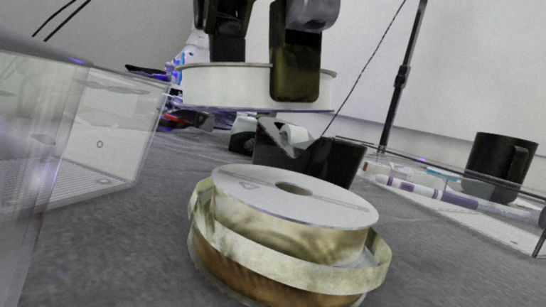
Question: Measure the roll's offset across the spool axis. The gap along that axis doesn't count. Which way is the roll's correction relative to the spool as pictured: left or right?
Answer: Right
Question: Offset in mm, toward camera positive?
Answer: -18.3 mm
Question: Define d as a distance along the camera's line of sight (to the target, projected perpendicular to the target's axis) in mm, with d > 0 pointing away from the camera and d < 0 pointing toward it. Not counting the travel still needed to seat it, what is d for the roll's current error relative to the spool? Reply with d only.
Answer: 18.3
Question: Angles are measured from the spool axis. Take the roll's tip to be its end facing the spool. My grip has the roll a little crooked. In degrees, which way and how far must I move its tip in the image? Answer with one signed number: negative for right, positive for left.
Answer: 11°
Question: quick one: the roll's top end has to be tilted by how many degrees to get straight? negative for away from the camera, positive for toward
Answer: -3°
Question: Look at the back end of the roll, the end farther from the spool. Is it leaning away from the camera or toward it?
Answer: Toward it
